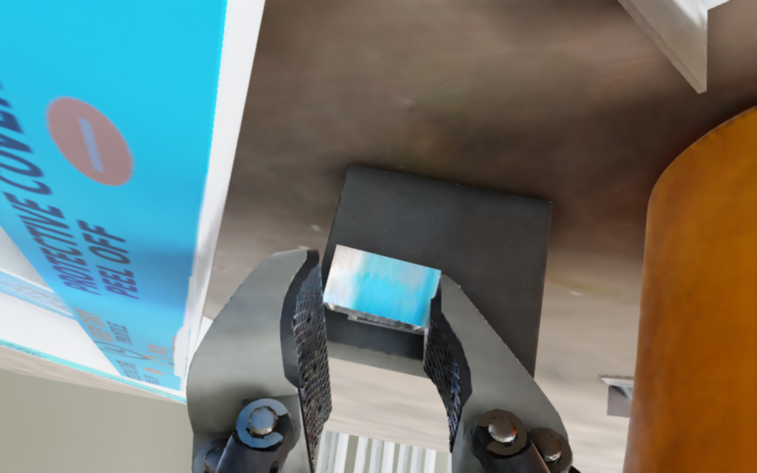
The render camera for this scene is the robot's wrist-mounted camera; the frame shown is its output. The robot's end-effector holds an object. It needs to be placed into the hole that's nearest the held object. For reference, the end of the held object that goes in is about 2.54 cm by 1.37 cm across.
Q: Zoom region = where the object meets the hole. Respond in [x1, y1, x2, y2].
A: [230, 180, 480, 430]
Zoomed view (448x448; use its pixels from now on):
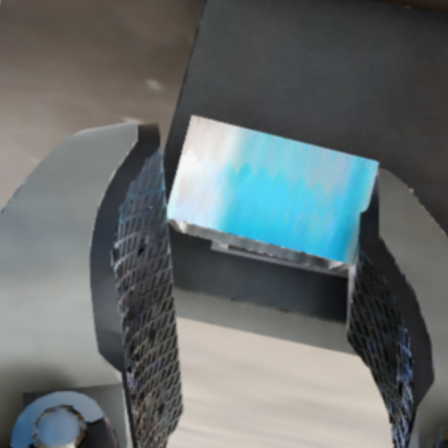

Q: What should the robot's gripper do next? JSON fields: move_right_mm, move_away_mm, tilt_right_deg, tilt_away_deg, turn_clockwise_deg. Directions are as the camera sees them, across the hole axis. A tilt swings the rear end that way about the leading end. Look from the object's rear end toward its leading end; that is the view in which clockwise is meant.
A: {"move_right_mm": 7.2, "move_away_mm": -0.2, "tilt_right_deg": -2, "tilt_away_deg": 12, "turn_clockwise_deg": -2}

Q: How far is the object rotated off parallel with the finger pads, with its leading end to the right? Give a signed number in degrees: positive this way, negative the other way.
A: 1

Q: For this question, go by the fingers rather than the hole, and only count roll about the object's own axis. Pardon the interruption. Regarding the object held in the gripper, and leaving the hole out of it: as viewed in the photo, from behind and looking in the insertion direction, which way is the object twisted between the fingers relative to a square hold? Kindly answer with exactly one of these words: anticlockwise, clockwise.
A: clockwise

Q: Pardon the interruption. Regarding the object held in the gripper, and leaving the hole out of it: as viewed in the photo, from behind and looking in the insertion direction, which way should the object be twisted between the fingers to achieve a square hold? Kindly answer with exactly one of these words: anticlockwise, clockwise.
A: anticlockwise
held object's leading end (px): (267, 208)
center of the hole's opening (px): (313, 218)
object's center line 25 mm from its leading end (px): (269, 189)
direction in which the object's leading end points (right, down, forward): [-0.01, 0.19, 0.98]
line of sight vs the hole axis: 17 deg
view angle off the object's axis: 6 deg
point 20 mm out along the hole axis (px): (320, 175)
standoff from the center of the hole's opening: 2.7 mm
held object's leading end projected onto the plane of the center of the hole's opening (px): (267, 213)
